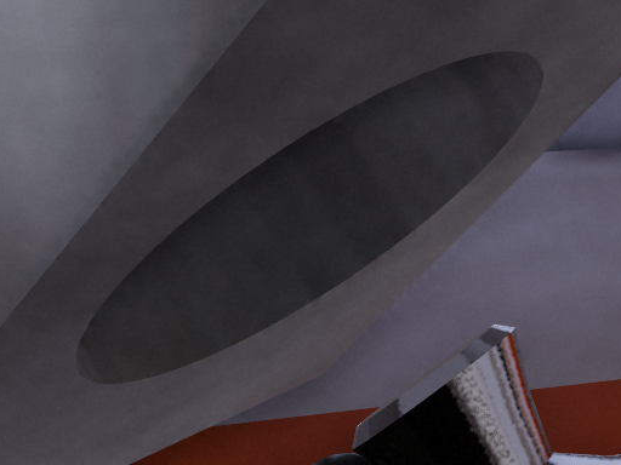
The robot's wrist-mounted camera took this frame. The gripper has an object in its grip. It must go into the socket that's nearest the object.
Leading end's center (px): (426, 374)
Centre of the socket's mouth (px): (329, 219)
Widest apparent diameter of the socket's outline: 556 px
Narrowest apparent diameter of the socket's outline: 144 px
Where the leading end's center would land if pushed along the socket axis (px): (331, 226)
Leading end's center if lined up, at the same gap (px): (425, 369)

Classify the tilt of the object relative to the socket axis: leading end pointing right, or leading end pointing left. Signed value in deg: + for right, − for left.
-0.3

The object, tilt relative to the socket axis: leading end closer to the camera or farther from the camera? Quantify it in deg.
Closer, 9.8 deg

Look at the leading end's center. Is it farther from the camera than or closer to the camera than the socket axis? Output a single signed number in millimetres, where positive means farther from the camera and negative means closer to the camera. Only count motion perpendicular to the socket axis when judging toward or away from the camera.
2.0

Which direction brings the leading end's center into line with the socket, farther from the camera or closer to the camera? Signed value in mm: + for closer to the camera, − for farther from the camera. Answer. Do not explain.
2.0
